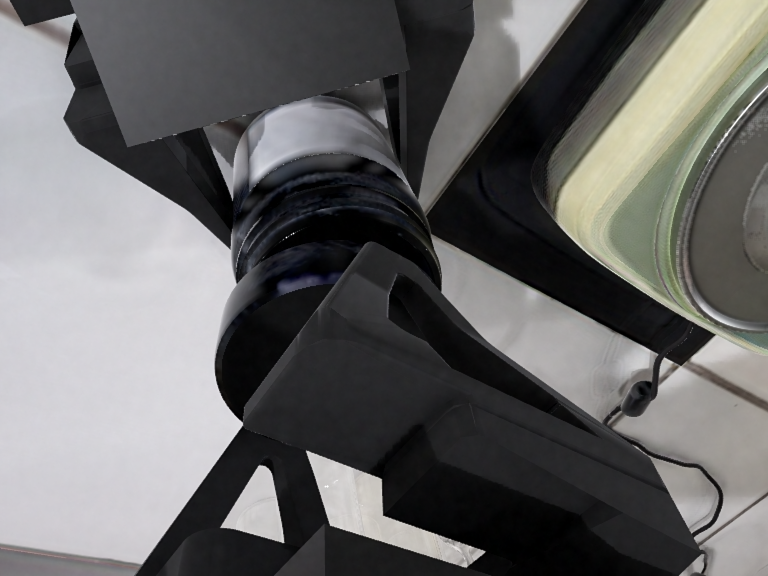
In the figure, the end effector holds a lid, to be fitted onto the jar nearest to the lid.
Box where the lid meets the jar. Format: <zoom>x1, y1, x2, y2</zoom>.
<zoom>100, 120, 470, 490</zoom>
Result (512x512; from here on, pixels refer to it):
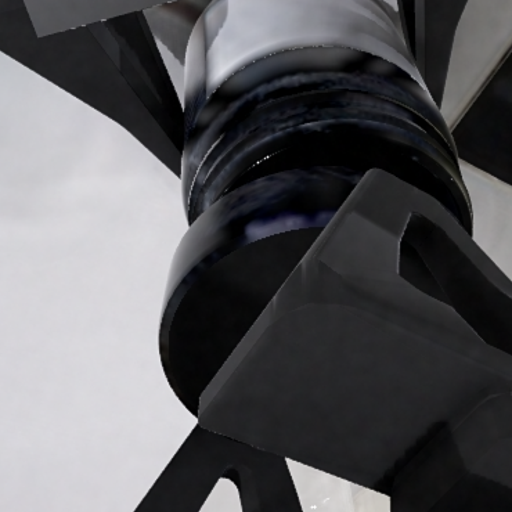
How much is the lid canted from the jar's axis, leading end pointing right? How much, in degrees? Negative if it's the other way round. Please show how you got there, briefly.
Leading end at (326, 297)
10 mm back along its center line: (328, 329)
If it were straight, that would be at (333, 329)
The difference has a component of 4.9 px left
At about 5.03 px/mm, that's 4.9 / 5.03 = 1.0 mm
Its tail end leans asin(1.0 / 10) = 6° that way, so its leading end points right
Final answer: 6
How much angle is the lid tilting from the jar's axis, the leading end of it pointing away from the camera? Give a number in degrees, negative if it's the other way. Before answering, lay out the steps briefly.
Leading end at (326, 297)
10 mm back along its center line: (328, 329)
If it were straight, that would be at (333, 329)
The difference has a component of 0.5 px toward the camera
At about 3.7 px/mm, that's 0.5 / 3.7 = 0.1 mm
Its tail end leans asin(0.1 / 10) = 1° that way, so its leading end points away from the camera
Final answer: 1
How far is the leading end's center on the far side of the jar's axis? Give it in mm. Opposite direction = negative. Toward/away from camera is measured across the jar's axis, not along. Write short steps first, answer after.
Leading end at (326, 297), jar at (340, 255)
Gap along the axis ≈ 3.5 mm
Pushed straight on, it lands at (324, 286)
Its miss has a component of 26.7 px away from the camera
Scale that way ≈ 3.7 px/mm
Offset = 26.7 / 3.7 = 7.2 mm
Final answer: 7.2
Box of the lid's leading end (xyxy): [167, 165, 480, 403]
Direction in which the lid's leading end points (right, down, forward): [-0.09, -0.58, 0.81]
